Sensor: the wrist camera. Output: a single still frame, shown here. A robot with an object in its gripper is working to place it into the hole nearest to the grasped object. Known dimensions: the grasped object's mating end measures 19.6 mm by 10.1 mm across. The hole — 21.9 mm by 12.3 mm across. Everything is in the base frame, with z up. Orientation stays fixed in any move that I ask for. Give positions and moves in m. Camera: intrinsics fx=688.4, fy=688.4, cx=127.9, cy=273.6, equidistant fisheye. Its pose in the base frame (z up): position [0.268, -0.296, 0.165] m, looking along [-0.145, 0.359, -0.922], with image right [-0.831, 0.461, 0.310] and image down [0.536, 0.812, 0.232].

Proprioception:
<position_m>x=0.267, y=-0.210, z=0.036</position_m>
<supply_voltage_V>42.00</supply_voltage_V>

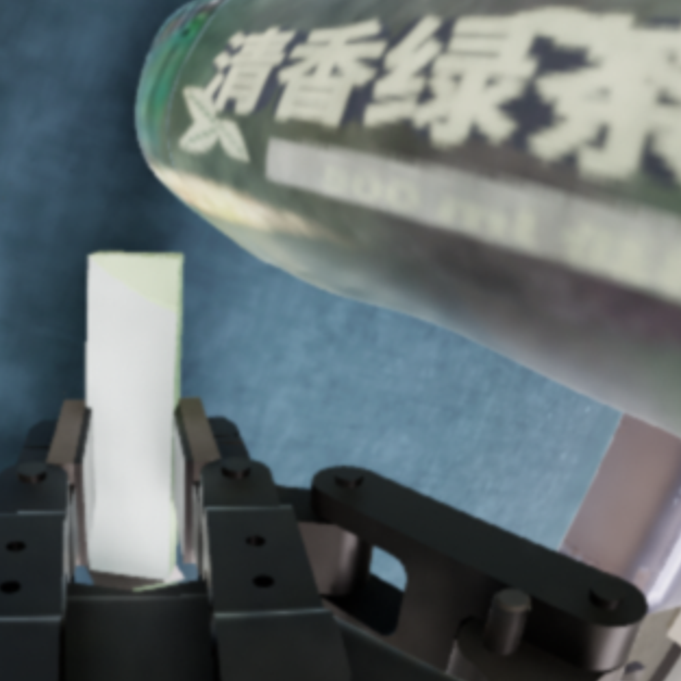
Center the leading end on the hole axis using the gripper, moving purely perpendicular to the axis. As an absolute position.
x=0.266, y=-0.210, z=0.034
